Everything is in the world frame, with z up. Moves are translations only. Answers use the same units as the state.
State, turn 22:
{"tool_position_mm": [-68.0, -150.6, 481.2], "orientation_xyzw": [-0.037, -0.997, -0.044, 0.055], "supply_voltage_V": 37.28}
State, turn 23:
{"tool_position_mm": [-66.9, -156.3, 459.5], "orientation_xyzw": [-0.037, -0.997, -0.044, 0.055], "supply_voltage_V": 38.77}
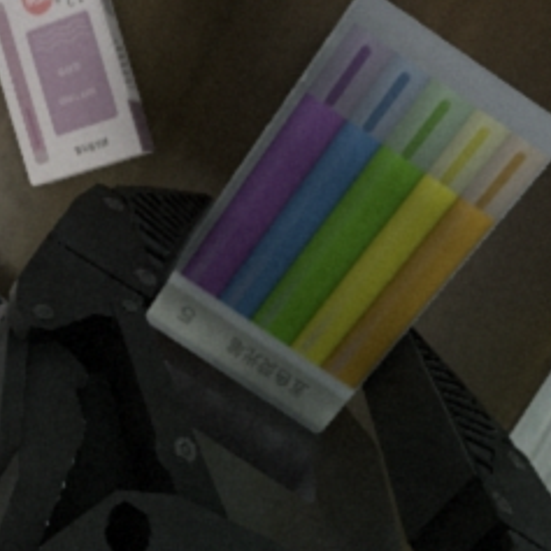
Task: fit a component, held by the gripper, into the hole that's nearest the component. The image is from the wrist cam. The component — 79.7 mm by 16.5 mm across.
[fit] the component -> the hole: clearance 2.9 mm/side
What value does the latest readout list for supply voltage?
38.77 V

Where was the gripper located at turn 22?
[-68.0, -150.6, 481.2]

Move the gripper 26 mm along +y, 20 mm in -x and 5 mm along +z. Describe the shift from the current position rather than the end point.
[-20.0, 26.0, 5.0]
